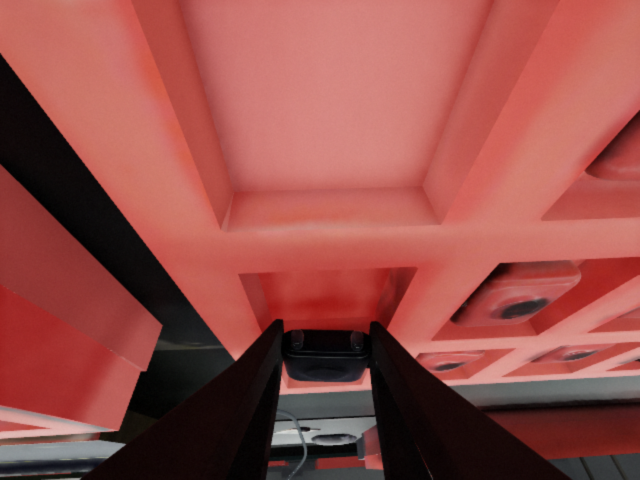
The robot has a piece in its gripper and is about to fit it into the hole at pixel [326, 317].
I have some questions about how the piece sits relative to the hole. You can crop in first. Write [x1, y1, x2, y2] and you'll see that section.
[200, 140, 500, 440]
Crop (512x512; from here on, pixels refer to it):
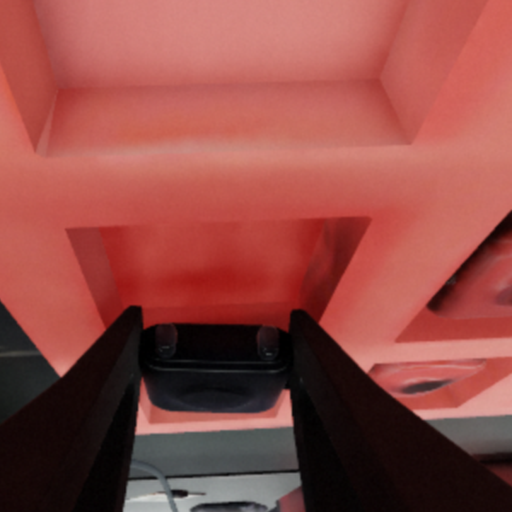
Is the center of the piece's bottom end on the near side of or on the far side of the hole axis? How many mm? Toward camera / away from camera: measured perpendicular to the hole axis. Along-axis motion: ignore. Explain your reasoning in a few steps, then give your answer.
Leading end at [214, 354], hole at [215, 302]
Gap along the axis ≈ 1.4 mm
Pushed straight in, it lands at [214, 349]
Its miss has a component of 46.4 px to the far side
Scale that way ≈ 1.66 px/mm
Offset = 46.4 / 1.66 = 28.0 mm
So: Far side, 28.0 mm
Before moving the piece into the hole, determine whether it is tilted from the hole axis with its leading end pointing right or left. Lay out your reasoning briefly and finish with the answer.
Leading end at [214, 354]
10 mm back along its center line: [214, 398]
If it were straight, that would be at [216, 398]
The difference has a component of 2.9 px left
At about 4.26 px/mm, that's 2.9 / 4.26 = 0.7 mm
Its tail end leans asin(0.7 / 10) = 4° that way, so its leading end points right
So: Right
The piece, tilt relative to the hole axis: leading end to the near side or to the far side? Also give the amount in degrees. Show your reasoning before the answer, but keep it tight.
Leading end at [214, 354]
10 mm back along its center line: [214, 398]
If it were straight, that would be at [216, 398]
The difference has a component of 0.2 px to the near side
At about 1.12 px/mm, that's 0.2 / 1.12 = 0.2 mm
Its tail end leans asin(0.2 / 10) = 1° that way, so its leading end points to the far side
So: Far side, 1 degree
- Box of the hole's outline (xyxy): [61, 213, 374, 357]
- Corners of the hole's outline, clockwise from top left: [61, 225], [374, 213], [307, 348], [116, 357]
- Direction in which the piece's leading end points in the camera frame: [0.02, -0.76, 0.65]
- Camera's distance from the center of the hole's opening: 10.0 cm
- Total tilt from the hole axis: 4 degrees
